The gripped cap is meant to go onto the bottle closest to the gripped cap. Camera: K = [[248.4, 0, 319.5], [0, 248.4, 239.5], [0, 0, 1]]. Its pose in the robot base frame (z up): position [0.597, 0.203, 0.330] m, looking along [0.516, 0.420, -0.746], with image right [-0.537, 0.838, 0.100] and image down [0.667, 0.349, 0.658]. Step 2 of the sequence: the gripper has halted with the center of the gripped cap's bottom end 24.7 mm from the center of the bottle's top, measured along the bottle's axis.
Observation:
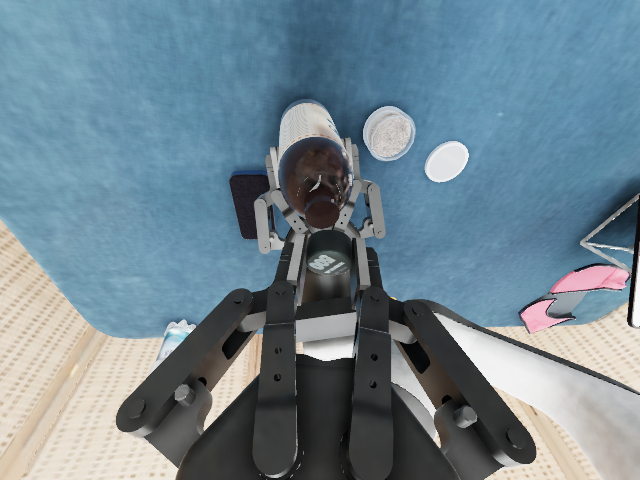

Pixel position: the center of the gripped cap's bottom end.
(329, 243)
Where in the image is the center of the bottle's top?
(322, 215)
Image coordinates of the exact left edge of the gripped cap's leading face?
(307, 244)
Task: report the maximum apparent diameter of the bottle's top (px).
35 px
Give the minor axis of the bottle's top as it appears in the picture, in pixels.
28 px
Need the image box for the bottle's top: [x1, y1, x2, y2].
[305, 200, 339, 229]
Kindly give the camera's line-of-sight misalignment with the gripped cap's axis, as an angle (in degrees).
53.7°
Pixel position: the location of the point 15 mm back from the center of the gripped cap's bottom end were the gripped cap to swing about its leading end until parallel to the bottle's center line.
(332, 260)
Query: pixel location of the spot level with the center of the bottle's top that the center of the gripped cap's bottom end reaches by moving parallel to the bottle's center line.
(325, 220)
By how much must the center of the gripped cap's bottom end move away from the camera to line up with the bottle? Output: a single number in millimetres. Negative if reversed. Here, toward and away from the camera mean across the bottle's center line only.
-4.2
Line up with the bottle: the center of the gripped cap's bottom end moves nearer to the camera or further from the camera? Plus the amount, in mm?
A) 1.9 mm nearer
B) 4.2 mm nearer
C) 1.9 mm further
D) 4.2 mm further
B
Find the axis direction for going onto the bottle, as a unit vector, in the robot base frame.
[0.00, 0.00, -1.00]
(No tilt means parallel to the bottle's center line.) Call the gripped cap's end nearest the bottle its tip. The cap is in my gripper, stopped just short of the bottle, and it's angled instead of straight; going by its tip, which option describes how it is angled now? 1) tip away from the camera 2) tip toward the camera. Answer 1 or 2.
2
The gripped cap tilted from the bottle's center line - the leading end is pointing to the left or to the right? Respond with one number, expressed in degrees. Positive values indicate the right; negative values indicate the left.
11.0
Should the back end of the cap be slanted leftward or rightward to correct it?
It should be slanted rightward.
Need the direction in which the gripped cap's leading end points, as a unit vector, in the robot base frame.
[-0.25, 0.03, -0.97]
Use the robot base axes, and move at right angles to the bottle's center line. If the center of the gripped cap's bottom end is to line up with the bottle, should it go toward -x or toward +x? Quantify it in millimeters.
-x, 2.3 mm
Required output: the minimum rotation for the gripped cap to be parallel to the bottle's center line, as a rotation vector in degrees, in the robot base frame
[-2, -15, 0]
